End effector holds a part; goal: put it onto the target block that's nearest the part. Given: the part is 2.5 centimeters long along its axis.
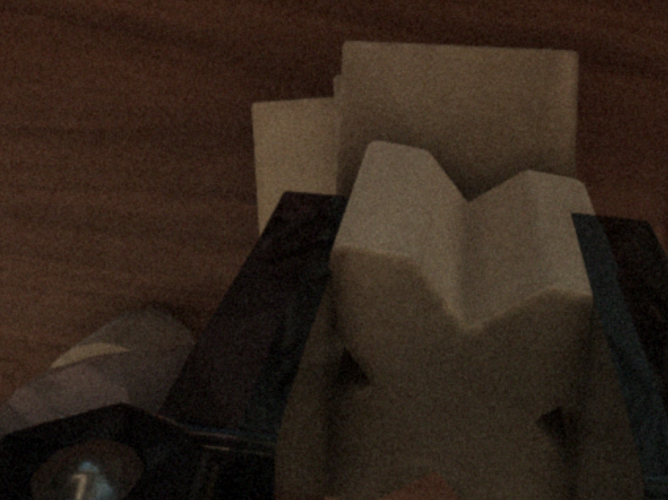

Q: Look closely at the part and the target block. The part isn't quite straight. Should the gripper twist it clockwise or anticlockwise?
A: anticlockwise
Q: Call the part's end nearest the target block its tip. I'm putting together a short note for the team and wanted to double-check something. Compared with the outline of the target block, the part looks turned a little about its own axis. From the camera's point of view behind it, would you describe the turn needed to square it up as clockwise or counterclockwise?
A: Counterclockwise
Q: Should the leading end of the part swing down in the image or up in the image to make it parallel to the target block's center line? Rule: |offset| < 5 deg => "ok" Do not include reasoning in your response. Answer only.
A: down
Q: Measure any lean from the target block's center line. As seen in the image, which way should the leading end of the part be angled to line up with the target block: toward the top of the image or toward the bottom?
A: bottom
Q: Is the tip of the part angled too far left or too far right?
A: Too far right
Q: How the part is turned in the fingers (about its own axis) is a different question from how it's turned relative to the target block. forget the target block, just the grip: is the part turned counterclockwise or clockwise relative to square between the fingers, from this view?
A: clockwise
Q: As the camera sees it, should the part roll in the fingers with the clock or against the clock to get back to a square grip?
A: against the clock
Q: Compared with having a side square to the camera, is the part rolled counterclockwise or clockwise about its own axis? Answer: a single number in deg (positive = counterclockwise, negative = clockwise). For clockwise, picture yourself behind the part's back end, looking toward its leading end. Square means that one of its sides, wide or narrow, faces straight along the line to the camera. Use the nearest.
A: -9
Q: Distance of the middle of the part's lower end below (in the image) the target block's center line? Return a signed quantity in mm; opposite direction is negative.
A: 10.0
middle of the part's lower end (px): (455, 257)
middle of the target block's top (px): (455, 161)
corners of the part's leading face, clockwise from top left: (369, 137), (587, 180), (538, 372), (336, 328)
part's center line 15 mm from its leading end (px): (453, 333)
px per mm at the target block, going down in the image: 8.3
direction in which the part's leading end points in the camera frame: [0.13, -0.24, 0.96]
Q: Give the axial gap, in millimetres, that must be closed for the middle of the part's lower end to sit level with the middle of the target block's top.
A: Hard to tell when looking along the axis: about 0 to 10 mm. A side view would help.
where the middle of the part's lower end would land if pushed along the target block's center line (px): (452, 245)
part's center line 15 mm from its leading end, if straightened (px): (464, 288)
